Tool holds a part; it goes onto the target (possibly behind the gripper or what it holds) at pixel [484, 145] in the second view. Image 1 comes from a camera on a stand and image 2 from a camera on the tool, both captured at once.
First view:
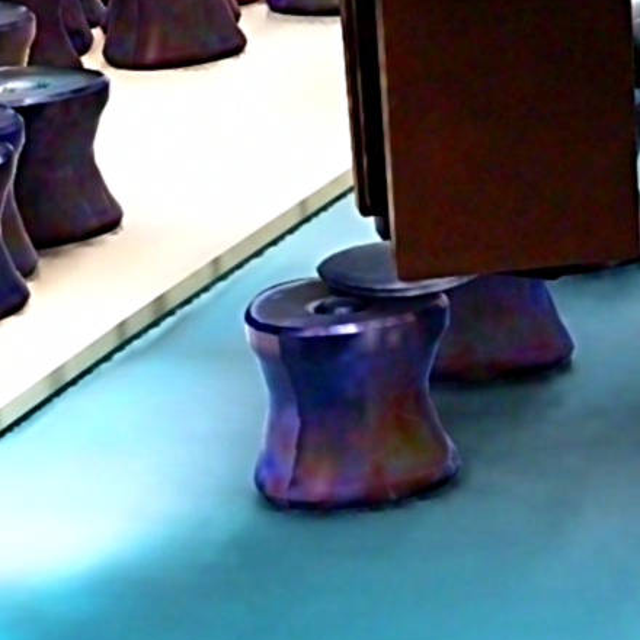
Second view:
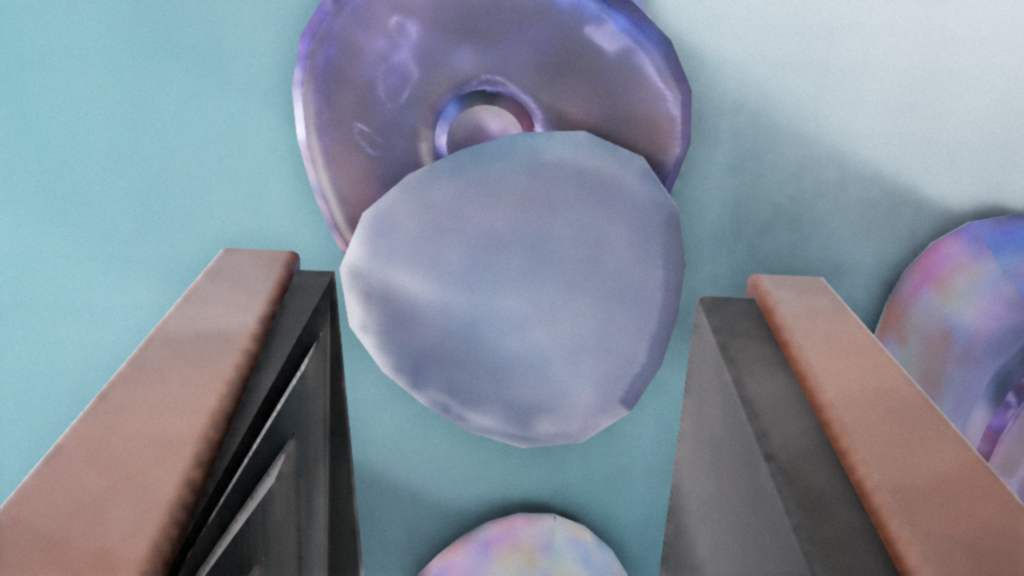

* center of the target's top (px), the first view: x=340, y=300
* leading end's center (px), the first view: x=406, y=271
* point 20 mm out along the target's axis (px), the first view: x=328, y=127
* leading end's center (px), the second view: x=521, y=288
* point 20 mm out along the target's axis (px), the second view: x=481, y=284
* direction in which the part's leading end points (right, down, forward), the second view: [-0.02, -0.38, 0.93]
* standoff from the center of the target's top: 1.9 mm
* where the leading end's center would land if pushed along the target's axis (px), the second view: x=520, y=275
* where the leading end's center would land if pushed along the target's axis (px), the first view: x=407, y=288

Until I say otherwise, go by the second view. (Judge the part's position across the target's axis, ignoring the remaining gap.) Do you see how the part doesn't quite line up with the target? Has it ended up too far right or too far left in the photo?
It's ended up too far right.

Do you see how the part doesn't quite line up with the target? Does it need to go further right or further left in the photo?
It needs to go further left.

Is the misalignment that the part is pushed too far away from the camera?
Yes

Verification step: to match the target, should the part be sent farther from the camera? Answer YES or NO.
NO

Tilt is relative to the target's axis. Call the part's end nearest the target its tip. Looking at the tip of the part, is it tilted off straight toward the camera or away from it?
Away

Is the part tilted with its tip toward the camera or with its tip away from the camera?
It's tilted 2° with its tip away from the camera.

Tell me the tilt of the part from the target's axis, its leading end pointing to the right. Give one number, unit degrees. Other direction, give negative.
0

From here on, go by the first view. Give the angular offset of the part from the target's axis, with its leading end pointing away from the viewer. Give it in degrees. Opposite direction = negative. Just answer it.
0
